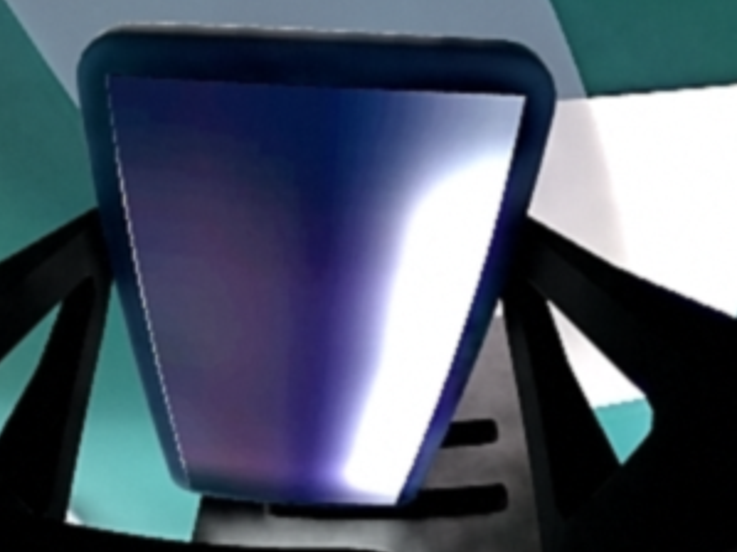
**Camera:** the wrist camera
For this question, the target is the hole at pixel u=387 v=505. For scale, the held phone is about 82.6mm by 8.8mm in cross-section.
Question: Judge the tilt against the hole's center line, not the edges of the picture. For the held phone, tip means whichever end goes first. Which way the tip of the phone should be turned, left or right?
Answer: It should be turned to the right.
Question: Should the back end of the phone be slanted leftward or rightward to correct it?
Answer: It should be slanted leftward.
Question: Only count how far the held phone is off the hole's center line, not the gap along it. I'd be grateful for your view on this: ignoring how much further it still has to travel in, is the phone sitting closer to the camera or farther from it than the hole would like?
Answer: farther
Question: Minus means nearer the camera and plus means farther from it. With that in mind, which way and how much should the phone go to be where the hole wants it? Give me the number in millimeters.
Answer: -2.8 mm
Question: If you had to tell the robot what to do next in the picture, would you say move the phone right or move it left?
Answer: I'd say move it right.
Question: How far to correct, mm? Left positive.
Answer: -32.5 mm
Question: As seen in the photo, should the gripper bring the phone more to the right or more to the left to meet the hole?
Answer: It should bring it more to the right.
